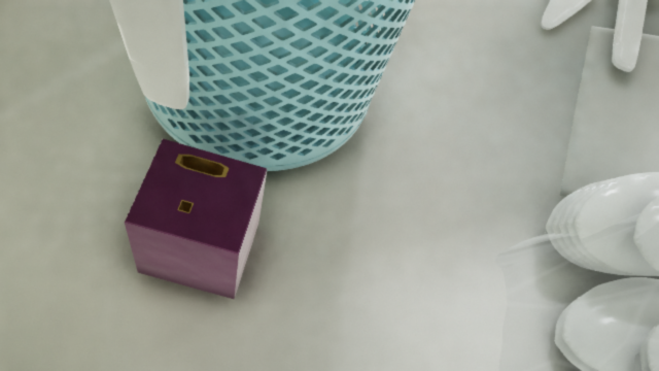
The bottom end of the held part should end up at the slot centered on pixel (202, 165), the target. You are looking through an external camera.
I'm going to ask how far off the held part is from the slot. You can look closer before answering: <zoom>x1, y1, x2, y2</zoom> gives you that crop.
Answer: <zoom>60, 0, 370, 310</zoom>
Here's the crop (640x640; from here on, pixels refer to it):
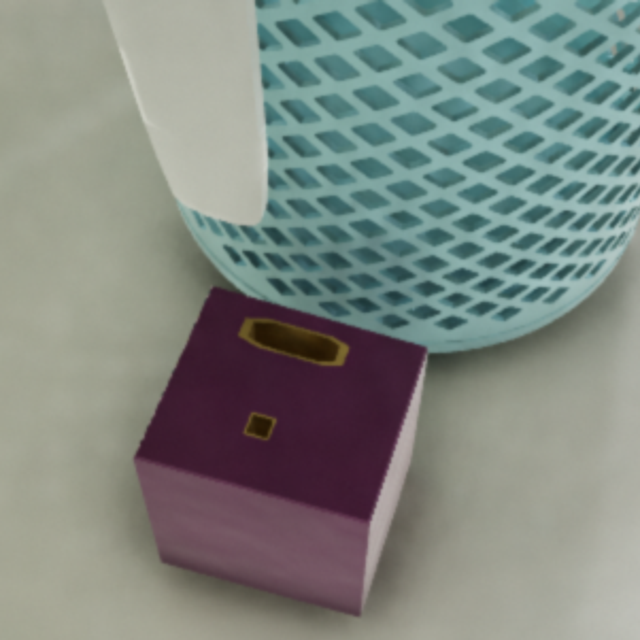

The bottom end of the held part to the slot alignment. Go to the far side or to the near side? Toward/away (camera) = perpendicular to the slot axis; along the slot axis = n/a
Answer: Far side

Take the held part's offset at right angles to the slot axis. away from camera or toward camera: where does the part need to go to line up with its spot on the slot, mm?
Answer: away from camera, 4 mm

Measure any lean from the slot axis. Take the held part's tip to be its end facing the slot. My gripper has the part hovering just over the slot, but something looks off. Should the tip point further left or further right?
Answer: Further left.

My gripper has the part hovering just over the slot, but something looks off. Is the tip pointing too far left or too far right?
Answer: Too far right.

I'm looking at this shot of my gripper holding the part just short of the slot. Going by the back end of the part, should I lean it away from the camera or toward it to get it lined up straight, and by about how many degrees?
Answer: Away from the camera, 10°

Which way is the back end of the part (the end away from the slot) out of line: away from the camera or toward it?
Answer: Toward it

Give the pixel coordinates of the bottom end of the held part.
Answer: (223, 212)

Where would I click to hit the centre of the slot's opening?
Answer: (294, 341)

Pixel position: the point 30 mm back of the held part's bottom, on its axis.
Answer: (183, 45)

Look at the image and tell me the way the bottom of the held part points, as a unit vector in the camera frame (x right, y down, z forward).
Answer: [-0.14, 0.33, 0.93]

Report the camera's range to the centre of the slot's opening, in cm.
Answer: 16.6 cm

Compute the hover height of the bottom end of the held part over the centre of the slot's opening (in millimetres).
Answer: 33 mm

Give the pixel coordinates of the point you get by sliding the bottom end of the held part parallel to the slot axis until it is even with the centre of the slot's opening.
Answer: (238, 369)
